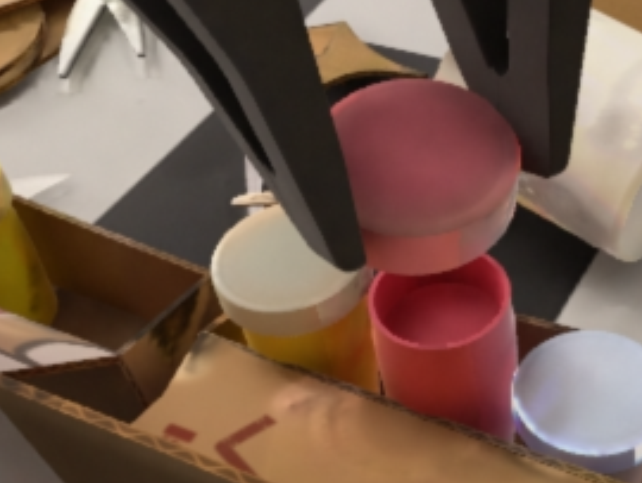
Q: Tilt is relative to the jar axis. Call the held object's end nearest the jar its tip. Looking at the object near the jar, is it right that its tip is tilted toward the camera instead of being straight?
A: No

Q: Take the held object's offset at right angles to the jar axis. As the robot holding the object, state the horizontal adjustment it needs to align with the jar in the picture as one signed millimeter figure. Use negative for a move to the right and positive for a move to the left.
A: -1.6 mm

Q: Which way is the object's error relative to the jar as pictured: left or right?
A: Left

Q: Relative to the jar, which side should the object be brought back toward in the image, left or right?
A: Right

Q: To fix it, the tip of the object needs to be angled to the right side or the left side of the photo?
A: It needs to be angled to the right side.

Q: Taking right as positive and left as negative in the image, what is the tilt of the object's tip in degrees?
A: -6°

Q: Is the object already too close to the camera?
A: Yes
